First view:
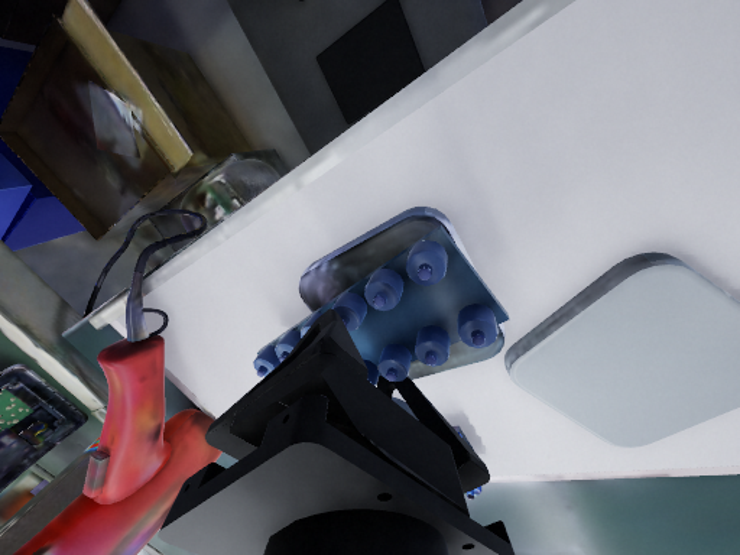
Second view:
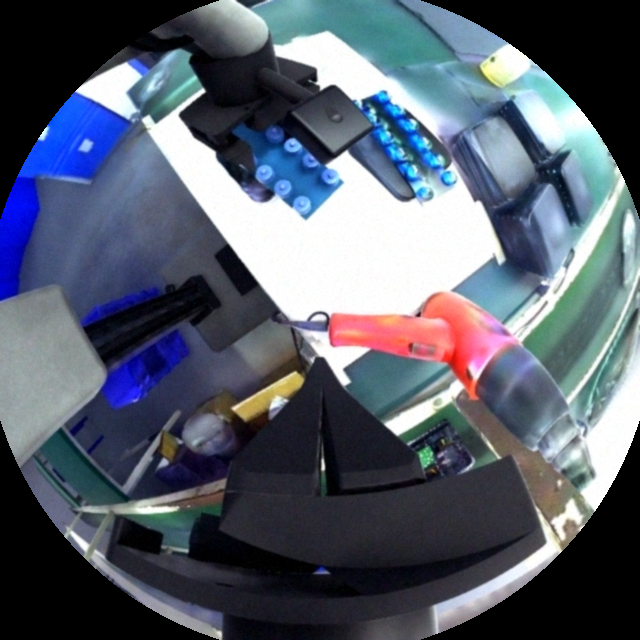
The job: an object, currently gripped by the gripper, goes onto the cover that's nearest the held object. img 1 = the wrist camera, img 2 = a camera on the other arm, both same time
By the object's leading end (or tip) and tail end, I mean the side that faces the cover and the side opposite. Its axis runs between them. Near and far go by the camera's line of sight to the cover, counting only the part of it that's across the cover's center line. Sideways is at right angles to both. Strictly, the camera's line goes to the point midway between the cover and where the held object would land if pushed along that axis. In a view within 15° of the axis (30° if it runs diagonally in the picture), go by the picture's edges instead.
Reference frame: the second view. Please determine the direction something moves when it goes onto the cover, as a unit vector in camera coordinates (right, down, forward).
[-0.02, -0.29, 0.96]
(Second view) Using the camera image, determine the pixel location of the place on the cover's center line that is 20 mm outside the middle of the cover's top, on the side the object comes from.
[265, 142]
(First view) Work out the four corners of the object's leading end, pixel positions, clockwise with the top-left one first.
[260, 348], [441, 224], [508, 313], [314, 399]
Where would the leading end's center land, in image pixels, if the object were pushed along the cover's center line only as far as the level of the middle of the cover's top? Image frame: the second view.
[274, 162]
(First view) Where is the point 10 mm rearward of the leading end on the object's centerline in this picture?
[357, 343]
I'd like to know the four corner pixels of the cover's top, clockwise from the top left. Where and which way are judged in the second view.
[209, 151], [279, 100], [335, 154], [259, 209]
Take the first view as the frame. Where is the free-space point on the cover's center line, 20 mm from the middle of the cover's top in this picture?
[392, 335]
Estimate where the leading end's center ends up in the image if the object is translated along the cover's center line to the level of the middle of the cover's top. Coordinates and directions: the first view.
[367, 319]
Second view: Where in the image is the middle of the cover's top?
[269, 149]
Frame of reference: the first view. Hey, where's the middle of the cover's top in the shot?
[396, 316]
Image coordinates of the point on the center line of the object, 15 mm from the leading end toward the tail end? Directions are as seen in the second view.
[269, 152]
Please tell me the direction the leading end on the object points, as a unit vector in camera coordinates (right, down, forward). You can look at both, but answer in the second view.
[-0.03, -0.32, 0.95]
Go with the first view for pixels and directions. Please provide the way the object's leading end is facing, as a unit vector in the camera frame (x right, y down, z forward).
[0.26, -0.46, 0.85]
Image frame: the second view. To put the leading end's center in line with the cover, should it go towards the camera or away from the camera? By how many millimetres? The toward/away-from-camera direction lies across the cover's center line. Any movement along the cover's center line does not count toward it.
21 mm away
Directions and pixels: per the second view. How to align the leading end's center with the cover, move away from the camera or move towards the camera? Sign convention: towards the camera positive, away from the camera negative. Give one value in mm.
-21
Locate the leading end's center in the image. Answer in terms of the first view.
[361, 334]
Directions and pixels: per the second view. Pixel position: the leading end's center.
[272, 157]
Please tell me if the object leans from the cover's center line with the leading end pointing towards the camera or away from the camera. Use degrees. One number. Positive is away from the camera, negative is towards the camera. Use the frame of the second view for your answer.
2
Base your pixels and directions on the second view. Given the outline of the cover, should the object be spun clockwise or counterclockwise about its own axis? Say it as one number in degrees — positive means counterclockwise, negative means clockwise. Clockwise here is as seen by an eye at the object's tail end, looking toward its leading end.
-8
